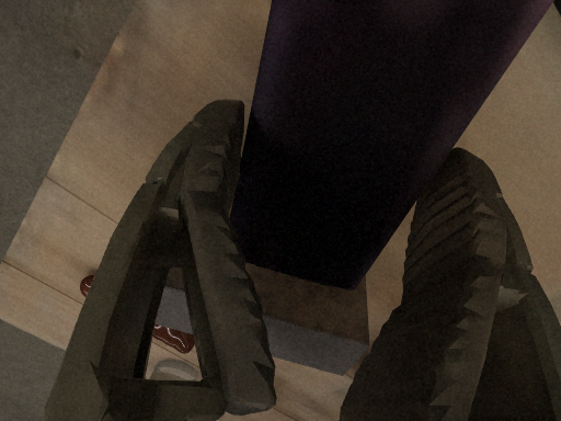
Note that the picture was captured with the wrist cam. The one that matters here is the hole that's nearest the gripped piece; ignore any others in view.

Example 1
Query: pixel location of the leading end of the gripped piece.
[291, 259]
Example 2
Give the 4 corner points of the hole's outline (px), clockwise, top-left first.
[233, 226], [341, 258], [341, 290], [221, 255]
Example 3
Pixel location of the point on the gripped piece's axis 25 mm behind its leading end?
[306, 223]
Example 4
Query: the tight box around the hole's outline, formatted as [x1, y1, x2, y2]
[221, 226, 341, 290]
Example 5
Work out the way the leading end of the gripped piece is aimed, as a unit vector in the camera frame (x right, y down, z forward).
[-0.24, 0.71, 0.66]
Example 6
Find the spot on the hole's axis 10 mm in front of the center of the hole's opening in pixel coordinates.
[290, 244]
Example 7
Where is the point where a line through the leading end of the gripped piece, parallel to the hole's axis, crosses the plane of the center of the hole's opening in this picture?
[283, 279]
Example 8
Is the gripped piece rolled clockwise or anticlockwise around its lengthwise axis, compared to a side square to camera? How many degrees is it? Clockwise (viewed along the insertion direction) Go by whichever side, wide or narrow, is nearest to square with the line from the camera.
11° anticlockwise
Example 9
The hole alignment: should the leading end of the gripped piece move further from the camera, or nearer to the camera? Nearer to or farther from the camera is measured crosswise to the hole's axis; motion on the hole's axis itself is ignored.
Further
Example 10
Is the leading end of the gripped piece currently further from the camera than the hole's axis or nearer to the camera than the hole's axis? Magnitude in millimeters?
14.3 mm nearer
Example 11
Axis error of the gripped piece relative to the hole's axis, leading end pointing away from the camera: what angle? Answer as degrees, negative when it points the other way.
1
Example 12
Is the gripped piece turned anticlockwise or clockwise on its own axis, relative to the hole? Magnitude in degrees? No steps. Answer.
1° anticlockwise
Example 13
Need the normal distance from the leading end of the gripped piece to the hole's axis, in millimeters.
14.7
